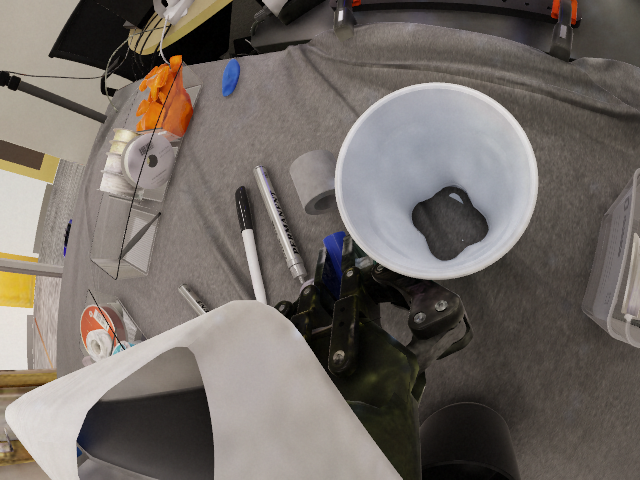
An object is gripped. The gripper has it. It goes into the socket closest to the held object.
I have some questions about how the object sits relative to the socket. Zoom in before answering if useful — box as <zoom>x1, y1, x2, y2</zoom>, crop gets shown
<zoom>270, 180, 370, 280</zoom>
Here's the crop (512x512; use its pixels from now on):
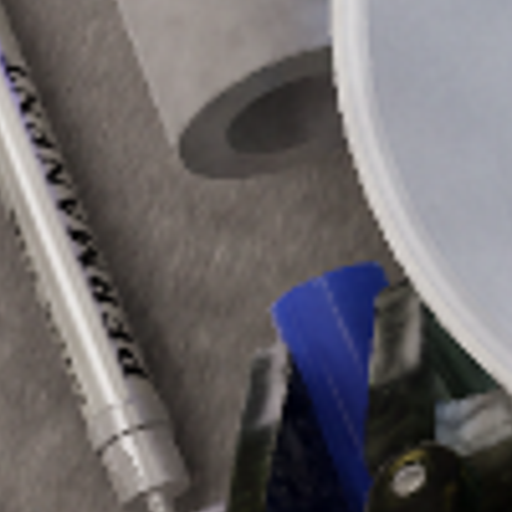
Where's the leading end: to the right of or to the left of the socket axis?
Left
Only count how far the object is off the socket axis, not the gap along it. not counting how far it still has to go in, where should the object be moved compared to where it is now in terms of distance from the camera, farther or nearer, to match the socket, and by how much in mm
farther, 4.5 mm
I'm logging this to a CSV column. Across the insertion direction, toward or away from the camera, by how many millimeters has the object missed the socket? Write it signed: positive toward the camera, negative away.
4.5
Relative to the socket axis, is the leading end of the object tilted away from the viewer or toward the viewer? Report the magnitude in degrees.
Toward, 6°
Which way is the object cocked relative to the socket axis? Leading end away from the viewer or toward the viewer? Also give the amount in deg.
Toward, 6°
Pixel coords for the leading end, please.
(324, 286)
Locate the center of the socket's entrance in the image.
(296, 114)
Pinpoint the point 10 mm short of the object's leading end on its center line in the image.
(352, 353)
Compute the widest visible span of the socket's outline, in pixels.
149 px
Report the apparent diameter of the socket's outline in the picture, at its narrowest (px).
62 px
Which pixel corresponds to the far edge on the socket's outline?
(307, 142)
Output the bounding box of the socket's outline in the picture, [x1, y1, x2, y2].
[226, 72, 365, 154]
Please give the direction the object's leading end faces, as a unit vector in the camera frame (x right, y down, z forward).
[-0.36, -0.91, 0.22]
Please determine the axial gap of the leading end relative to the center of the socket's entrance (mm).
27.6 mm
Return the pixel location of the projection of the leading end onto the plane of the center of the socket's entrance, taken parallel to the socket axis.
(255, 117)
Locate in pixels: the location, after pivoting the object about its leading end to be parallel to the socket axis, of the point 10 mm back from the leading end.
(351, 351)
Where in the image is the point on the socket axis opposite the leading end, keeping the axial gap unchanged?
(366, 280)
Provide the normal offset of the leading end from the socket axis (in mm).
7.2 mm
